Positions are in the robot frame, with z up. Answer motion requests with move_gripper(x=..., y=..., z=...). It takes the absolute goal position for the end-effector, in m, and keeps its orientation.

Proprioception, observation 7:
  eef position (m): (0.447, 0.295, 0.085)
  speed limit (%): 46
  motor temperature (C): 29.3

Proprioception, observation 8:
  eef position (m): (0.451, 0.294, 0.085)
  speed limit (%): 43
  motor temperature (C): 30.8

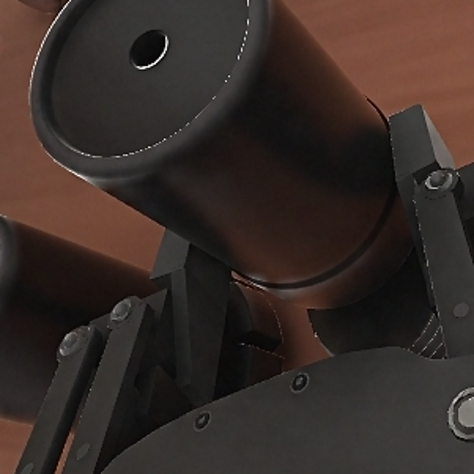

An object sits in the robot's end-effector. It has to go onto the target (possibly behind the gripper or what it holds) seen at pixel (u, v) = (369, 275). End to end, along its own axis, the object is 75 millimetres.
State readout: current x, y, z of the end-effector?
(0.451, 0.294, 0.085)
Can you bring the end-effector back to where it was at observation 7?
move_gripper(x=0.447, y=0.295, z=0.085)
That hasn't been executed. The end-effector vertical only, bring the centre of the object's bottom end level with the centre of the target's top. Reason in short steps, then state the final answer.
Now at (0.451, 0.294, 0.085)
Move by (0.000, 0.000, -0.011)
x: 0.451 + 0.000 = 0.451
y: 0.294 + 0.000 = 0.294
z: 0.085 - 0.011 = 0.074
Answer: move_gripper(x=0.451, y=0.294, z=0.074)
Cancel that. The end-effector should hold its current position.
move_gripper(x=0.451, y=0.294, z=0.085)
